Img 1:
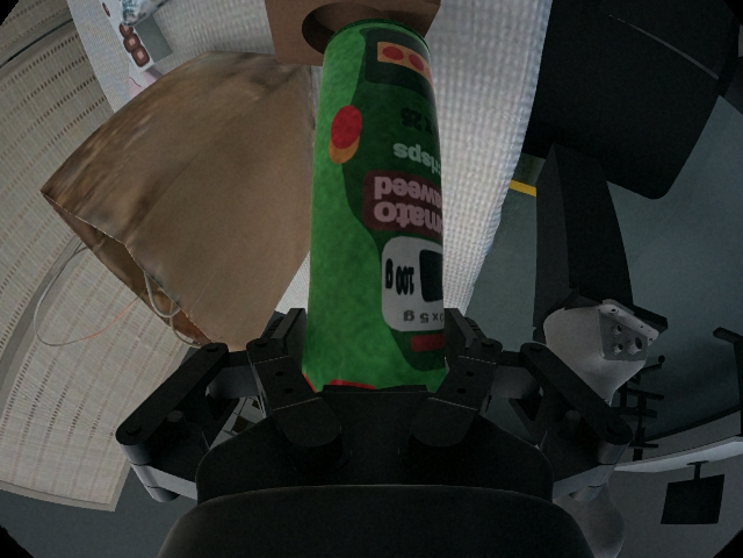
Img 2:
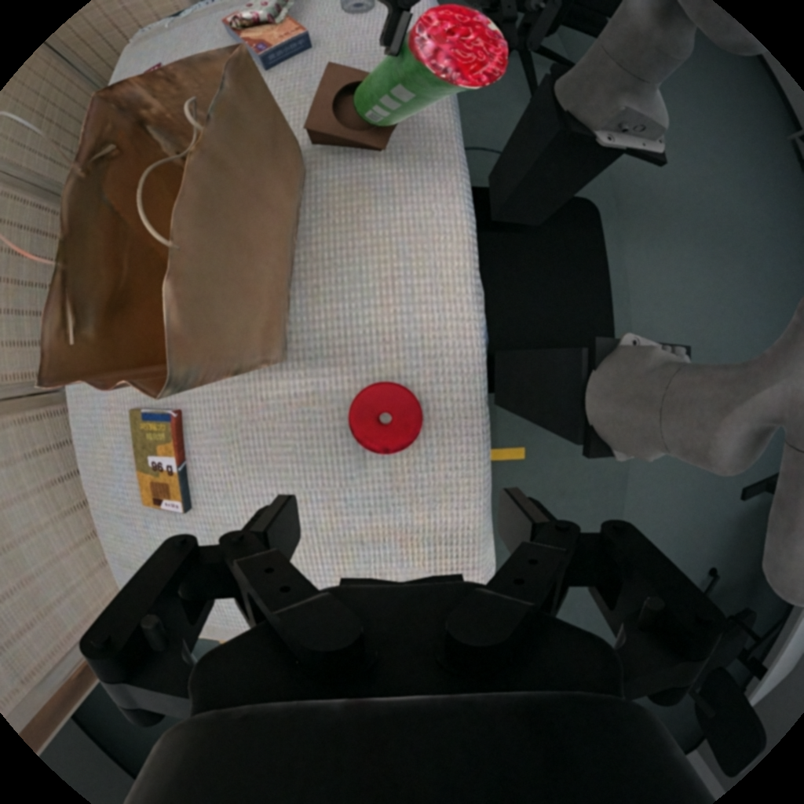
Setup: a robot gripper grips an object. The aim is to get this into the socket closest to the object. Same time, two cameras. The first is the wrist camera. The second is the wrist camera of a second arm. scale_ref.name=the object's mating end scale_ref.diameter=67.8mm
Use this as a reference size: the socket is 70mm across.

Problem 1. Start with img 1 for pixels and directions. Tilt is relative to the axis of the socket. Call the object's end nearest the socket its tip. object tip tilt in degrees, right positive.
-5
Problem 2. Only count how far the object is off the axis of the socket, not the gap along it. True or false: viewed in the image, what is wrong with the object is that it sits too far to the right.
True
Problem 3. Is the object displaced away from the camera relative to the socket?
No
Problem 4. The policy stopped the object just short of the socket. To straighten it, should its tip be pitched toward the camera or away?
Its tip should be pitched toward the camera.
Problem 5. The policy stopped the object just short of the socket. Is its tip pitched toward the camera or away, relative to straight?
Its tip is pitched away from the camera.
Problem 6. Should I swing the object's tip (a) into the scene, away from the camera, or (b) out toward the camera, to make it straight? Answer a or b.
b
